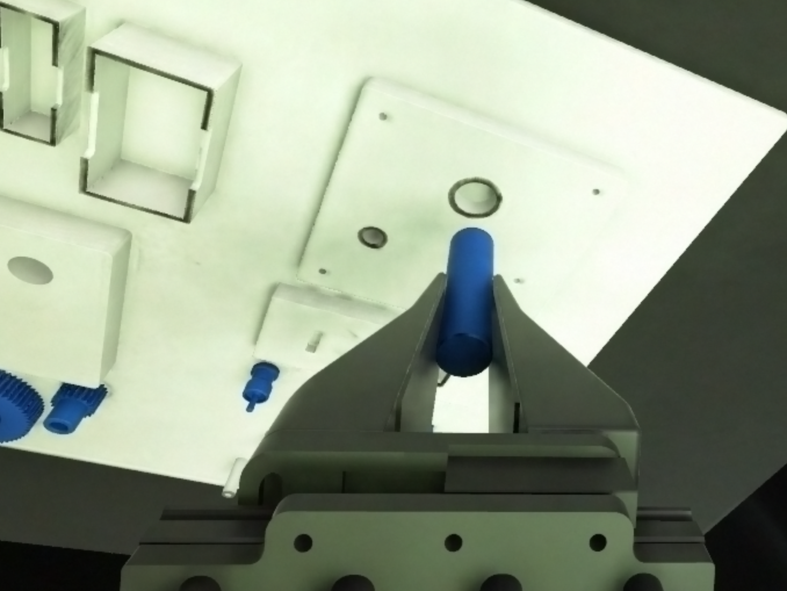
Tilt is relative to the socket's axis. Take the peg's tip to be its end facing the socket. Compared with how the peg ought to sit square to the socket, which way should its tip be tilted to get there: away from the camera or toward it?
Toward it

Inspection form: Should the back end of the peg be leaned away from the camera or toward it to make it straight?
The back end should be leaned 10.1° away from the camera.

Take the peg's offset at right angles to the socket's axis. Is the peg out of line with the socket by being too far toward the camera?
Yes

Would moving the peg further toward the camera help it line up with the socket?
No
